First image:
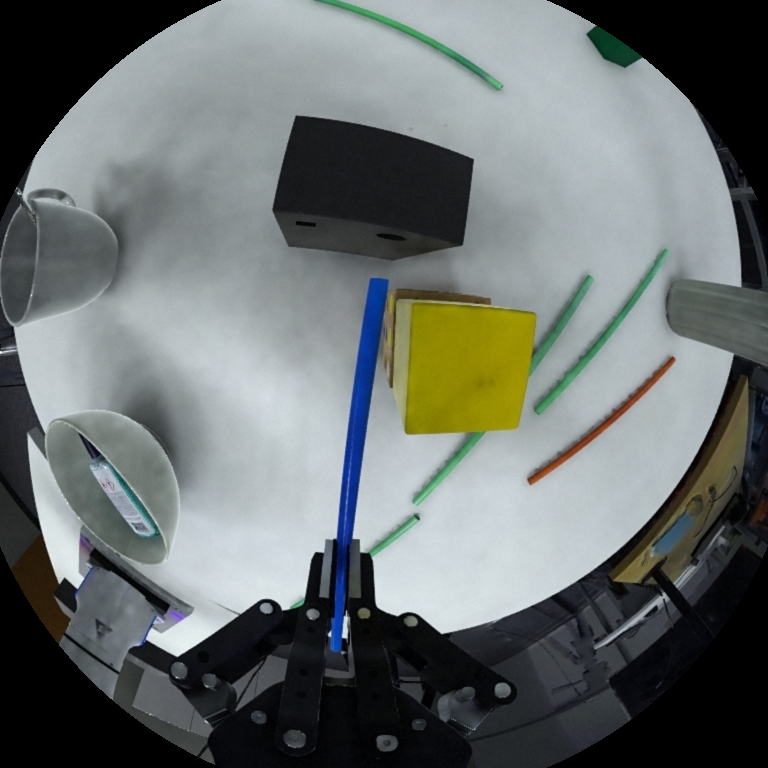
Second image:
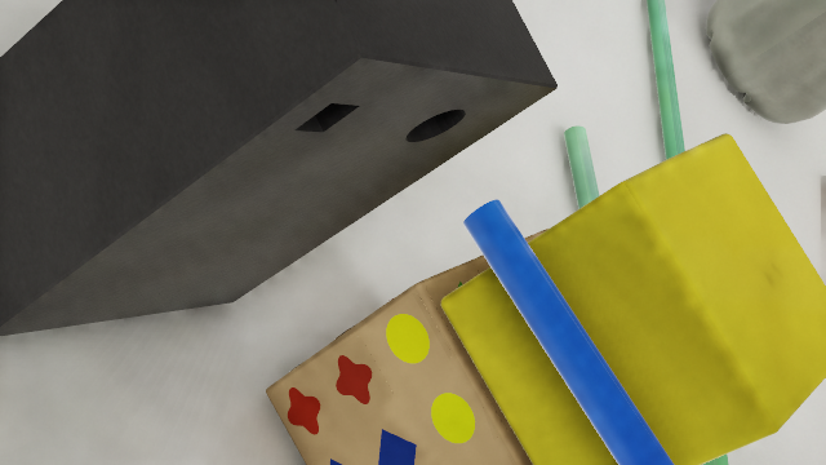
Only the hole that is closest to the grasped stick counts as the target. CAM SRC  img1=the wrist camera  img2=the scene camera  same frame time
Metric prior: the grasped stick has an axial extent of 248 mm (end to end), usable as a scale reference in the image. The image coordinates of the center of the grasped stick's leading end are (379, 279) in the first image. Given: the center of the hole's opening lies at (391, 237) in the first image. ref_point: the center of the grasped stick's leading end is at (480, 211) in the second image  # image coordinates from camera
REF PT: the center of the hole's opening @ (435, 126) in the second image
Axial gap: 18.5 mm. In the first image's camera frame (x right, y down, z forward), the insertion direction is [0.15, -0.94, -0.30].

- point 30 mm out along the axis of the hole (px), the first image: (380, 307)
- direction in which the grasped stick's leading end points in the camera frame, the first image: [0.14, -0.98, -0.16]
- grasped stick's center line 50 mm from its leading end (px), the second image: (642, 455)
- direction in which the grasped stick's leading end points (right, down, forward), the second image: [-0.51, -0.81, 0.29]
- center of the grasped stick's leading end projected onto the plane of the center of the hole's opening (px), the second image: (435, 121)
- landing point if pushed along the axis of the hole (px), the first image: (386, 235)

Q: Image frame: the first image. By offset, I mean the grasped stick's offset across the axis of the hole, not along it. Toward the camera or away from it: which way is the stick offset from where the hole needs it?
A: Toward

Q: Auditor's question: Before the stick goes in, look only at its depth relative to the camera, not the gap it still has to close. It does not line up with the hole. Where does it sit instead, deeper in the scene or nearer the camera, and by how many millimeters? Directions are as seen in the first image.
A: Nearer the camera, 2 mm

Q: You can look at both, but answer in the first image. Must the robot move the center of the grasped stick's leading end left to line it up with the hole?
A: no

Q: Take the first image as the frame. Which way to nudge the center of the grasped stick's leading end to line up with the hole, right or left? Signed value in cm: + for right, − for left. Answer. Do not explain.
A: 0.2

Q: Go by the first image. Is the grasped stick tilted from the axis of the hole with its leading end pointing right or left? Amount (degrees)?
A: 0°

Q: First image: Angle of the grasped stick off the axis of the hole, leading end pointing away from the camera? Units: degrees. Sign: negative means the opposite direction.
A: 8

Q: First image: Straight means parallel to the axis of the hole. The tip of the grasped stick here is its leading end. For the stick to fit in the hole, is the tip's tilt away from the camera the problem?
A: Yes

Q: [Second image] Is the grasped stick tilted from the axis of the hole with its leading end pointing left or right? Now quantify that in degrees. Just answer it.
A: left, 6°

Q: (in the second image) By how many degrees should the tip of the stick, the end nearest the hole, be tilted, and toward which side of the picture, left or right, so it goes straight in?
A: 6° to the right
